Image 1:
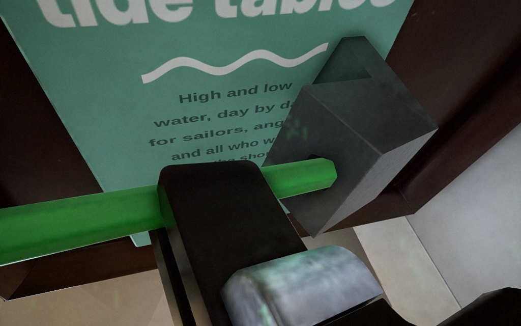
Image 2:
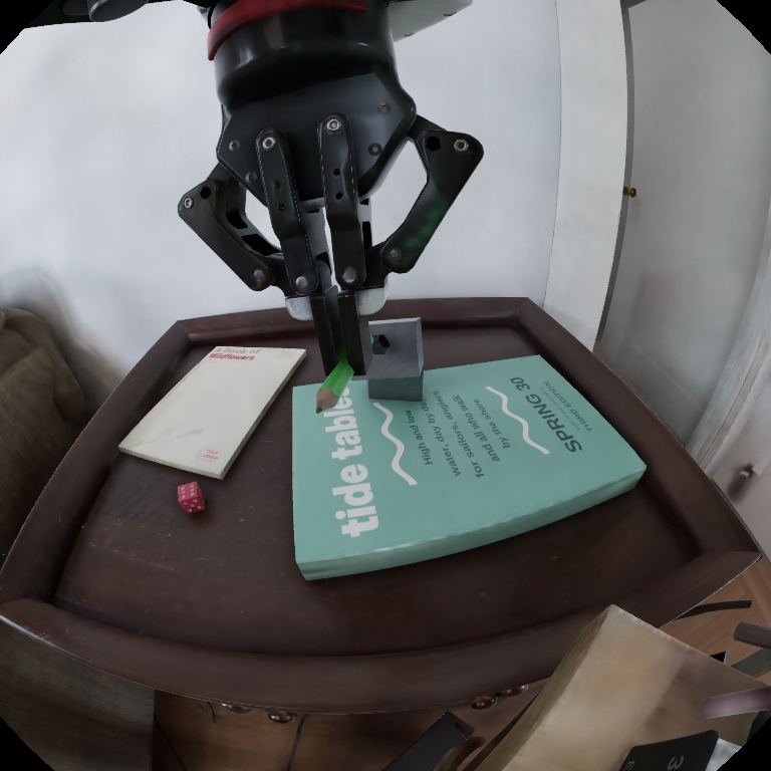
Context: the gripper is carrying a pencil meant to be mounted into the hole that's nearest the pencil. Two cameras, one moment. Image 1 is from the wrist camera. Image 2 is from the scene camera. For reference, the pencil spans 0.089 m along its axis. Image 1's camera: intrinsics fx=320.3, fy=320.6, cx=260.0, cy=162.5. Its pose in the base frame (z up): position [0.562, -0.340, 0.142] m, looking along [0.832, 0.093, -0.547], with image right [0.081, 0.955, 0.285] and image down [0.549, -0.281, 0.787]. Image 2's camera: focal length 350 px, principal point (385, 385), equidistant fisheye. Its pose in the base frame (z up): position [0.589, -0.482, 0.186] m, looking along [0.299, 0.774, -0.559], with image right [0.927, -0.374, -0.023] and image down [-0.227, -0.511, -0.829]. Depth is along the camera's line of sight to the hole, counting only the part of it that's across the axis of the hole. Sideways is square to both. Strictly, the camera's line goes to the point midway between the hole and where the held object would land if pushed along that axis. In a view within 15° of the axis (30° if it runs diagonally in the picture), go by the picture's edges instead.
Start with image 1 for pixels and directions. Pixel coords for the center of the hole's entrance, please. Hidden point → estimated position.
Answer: (318, 172)
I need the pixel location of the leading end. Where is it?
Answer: (326, 172)
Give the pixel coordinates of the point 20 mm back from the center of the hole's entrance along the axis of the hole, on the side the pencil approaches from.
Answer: (276, 190)
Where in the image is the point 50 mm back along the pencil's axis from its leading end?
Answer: (157, 205)
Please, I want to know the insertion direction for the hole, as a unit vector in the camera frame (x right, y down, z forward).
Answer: [0.71, -0.23, 0.67]
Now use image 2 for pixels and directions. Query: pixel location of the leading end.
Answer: (366, 339)
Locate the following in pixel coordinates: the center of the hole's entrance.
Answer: (379, 344)
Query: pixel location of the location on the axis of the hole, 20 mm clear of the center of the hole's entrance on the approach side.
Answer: (372, 349)
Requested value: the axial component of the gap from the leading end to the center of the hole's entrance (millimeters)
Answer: 5.5 mm
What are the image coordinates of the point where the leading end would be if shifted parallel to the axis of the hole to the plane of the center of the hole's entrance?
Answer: (368, 338)
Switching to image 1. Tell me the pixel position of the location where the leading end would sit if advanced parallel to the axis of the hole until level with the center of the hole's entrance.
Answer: (336, 167)
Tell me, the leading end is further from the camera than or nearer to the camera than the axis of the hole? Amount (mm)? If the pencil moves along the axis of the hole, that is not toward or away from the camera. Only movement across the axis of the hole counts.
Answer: Nearer, 7.2 mm
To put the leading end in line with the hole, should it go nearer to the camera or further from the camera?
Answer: Further
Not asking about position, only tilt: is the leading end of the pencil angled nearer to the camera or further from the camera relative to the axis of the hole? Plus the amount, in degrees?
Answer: Nearer, 5 deg
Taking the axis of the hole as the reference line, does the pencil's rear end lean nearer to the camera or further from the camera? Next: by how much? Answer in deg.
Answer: Further, 5 deg
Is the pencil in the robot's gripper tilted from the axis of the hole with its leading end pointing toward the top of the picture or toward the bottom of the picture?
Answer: Down
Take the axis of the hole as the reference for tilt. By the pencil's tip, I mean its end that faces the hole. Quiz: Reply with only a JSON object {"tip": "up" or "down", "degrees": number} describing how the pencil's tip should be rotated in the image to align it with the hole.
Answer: {"tip": "up", "degrees": 9}
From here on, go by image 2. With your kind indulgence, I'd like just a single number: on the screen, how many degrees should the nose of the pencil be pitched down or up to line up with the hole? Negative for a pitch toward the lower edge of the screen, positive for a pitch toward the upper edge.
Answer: -10°
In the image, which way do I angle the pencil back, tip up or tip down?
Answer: Tip down
